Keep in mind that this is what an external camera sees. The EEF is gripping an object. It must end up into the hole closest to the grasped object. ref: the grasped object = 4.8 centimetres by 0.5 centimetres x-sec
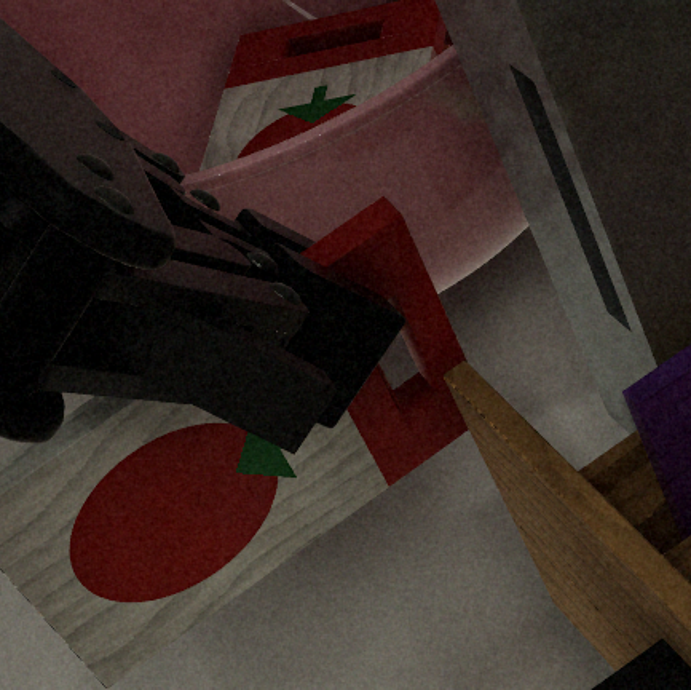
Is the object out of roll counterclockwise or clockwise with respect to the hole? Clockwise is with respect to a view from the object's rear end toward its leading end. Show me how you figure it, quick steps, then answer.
Across its leading end, its midline runs from [431, 301] to [450, 321]
Matched to the hole, that would run from [432, 303] to [449, 319]
So it's rolled about 10° clockwise
So: Clockwise
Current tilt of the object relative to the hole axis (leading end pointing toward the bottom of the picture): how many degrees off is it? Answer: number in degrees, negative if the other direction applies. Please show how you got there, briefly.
Leading end at [440, 311]
50 mm back along its center line: [150, 516]
If it were straight, that would be at [147, 511]
The difference has a component of 6.1 px toward the bottom of the picture
At about 7.21 px/mm, that's 6.1 / 7.21 = 0.8 mm
Its rear end leans asin(0.8 / 50) = 1° that way, so its leading end points toward the top of the picture
So: -1
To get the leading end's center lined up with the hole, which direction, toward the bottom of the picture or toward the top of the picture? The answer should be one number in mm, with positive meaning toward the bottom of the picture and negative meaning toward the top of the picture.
-2.0
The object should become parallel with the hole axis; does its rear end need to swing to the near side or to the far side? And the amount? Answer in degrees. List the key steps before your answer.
If it were straight, the object would be seen about 80° from end-on
It's seen about 81° from end-on
Its rear end leans 81 - 80 = 1° to the far side, so its leading end points to the near side
So: Near side, 1°
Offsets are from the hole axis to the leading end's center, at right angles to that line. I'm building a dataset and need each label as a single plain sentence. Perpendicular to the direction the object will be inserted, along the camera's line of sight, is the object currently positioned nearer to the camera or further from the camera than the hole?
It is positioned nearer to the camera.
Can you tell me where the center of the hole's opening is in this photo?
[573, 204]
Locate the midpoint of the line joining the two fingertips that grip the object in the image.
[352, 347]
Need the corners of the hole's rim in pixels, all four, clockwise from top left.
[508, 63], [533, 81], [632, 332], [607, 312]
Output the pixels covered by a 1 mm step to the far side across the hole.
1.8
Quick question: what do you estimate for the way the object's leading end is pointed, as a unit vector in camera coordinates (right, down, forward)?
[0.81, -0.57, 0.12]
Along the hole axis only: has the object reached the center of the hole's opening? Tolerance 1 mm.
No
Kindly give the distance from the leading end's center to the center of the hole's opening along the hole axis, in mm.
26.0 mm
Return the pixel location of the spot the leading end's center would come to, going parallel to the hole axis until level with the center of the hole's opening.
[587, 210]
